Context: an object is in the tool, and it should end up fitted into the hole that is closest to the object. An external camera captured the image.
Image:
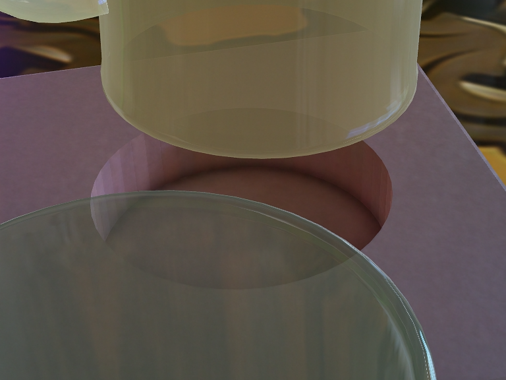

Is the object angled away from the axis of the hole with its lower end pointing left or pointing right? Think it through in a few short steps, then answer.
Lower end at (259, 71)
10 mm back along its center line: (259, 35)
If it were straight, that would be at (258, 35)
The difference has a component of 1.6 px right
At about 4.07 px/mm, that's 1.6 / 4.07 = 0.4 mm
Its rear end leans asin(0.4 / 10) = 2° that way, so its lower end points left
Answer: Left
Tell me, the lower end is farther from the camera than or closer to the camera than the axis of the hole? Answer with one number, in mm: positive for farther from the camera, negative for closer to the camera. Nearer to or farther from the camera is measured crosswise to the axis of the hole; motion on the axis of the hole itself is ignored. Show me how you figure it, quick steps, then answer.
Lower end at (259, 71), hole at (241, 187)
Gap along the axis ≈ 33.5 mm
Pushed straight in, it lands at (262, 179)
Its miss has a component of 7.2 px farther from the camera
Scale that way ≈ 2.18 px/mm
Offset = 7.2 / 2.18 = 3.3 mm
Answer: 3.3
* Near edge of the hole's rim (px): (243, 289)
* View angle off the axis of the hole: 54°
